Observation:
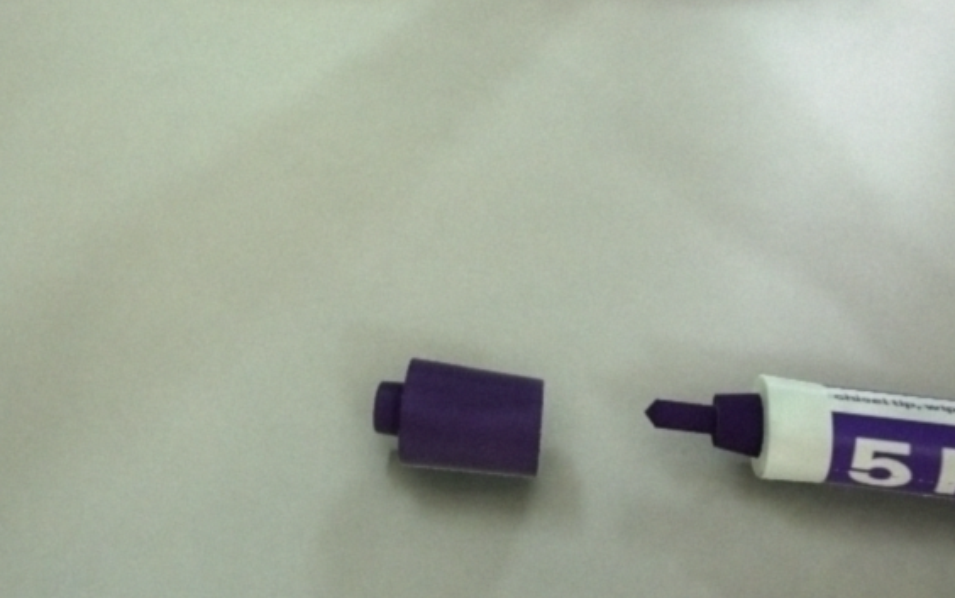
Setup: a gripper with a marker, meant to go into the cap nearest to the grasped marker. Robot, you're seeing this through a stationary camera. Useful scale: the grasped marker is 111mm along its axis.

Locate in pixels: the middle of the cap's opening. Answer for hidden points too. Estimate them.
(541,428)
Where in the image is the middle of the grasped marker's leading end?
(643,411)
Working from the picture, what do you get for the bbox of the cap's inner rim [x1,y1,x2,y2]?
[539, 395, 543, 461]
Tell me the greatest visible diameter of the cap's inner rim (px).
67 px
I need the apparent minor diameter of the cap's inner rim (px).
0 px
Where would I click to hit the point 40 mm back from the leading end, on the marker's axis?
(888,440)
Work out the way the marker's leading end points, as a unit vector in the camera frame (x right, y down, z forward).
[-0.98, -0.07, 0.19]
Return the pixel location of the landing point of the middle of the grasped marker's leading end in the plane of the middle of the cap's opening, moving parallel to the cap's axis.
(543,399)
